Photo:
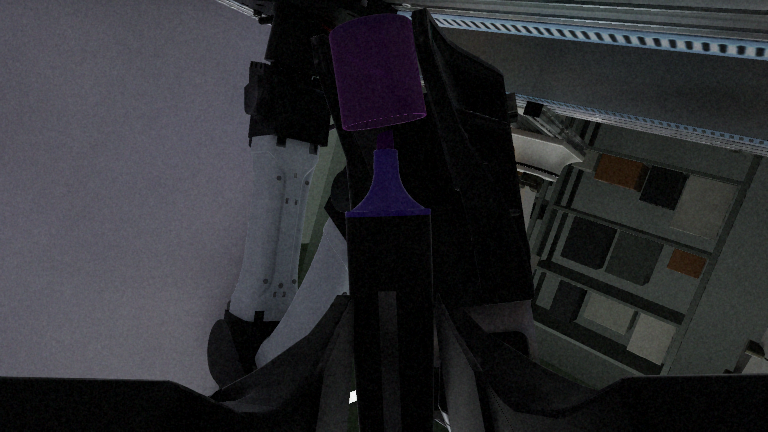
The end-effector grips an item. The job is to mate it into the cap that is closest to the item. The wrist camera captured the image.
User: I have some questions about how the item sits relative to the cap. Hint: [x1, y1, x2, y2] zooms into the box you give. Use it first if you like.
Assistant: [290, 70, 450, 230]
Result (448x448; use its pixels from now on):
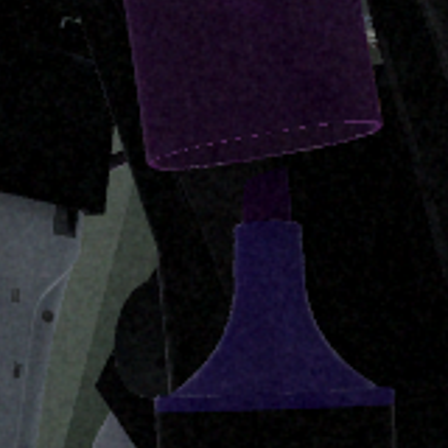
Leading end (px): (266, 167)
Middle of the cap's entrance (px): (265, 146)
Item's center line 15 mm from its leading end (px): (271, 297)
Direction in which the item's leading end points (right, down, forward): [-0.04, -1.00, -0.02]
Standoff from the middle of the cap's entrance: 2.1 mm
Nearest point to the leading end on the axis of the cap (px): (267, 164)
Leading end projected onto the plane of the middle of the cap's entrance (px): (263, 149)
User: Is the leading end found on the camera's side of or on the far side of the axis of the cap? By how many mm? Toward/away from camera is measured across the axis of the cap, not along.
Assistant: 1.9 mm to the far side
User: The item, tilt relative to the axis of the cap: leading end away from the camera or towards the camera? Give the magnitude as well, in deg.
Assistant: 1° away
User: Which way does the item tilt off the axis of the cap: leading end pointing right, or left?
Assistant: Right
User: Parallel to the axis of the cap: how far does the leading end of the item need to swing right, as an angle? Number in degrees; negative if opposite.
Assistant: -7
